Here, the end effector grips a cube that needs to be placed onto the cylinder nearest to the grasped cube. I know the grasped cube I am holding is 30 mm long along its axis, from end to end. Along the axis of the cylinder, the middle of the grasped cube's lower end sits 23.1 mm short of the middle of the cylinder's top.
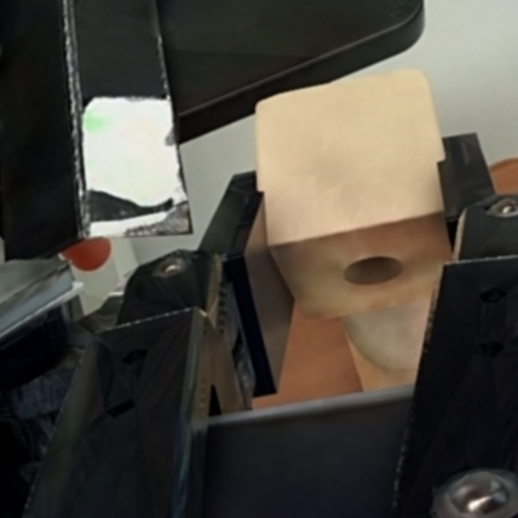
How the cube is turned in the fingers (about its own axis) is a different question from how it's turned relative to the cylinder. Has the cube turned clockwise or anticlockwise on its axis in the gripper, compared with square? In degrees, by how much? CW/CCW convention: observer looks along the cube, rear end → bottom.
1 degree anticlockwise
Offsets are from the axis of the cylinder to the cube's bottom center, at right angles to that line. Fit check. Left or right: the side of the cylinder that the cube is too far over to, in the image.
Left
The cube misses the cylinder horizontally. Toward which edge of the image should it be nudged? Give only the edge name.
right
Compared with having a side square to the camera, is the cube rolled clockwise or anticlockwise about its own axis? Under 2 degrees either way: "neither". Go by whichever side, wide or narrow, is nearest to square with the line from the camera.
Clockwise
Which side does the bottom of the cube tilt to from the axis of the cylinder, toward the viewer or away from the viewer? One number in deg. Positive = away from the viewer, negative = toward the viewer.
-1
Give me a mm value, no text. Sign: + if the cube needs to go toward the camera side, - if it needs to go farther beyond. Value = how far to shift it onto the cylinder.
3.0
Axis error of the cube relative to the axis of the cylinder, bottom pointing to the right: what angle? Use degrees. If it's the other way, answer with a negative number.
4
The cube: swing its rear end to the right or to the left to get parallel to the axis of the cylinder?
Right
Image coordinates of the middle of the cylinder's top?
[411, 298]
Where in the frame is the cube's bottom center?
[377, 236]
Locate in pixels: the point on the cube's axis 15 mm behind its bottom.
[363, 196]
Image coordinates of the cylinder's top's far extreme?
[399, 233]
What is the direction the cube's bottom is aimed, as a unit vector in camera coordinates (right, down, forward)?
[0.16, 0.60, 0.78]
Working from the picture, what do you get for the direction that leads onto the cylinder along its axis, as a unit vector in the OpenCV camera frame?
[0.09, 0.60, 0.80]
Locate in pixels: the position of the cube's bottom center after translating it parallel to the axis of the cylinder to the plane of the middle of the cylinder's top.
[387, 288]
